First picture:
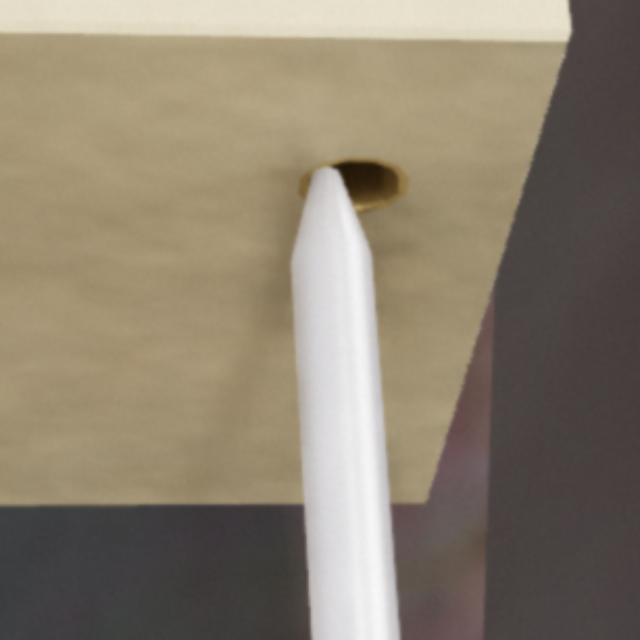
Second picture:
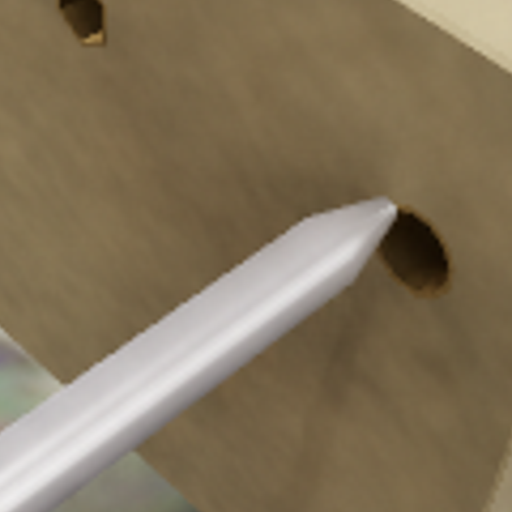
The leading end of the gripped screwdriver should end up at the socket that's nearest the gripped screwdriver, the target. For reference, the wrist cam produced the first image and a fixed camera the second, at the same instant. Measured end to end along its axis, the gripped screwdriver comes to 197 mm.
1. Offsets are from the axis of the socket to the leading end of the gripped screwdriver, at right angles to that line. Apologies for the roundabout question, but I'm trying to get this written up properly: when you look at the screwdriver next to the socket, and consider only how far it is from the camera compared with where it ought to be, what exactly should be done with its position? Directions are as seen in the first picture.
Move it farther from the camera
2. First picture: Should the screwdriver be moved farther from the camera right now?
Yes
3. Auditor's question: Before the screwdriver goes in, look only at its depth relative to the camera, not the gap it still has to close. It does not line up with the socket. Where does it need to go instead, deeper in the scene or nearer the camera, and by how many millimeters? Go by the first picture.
Deeper in the scene, 3.2 mm
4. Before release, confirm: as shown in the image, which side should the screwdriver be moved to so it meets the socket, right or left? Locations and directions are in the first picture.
Right
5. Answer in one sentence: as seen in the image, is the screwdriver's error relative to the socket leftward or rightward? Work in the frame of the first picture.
Its error is leftward.
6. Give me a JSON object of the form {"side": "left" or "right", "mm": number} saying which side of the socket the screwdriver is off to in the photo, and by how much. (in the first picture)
{"side": "left", "mm": 1.8}
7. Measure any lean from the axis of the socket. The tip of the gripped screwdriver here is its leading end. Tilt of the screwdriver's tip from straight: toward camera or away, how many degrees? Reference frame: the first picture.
Toward, 4.0°
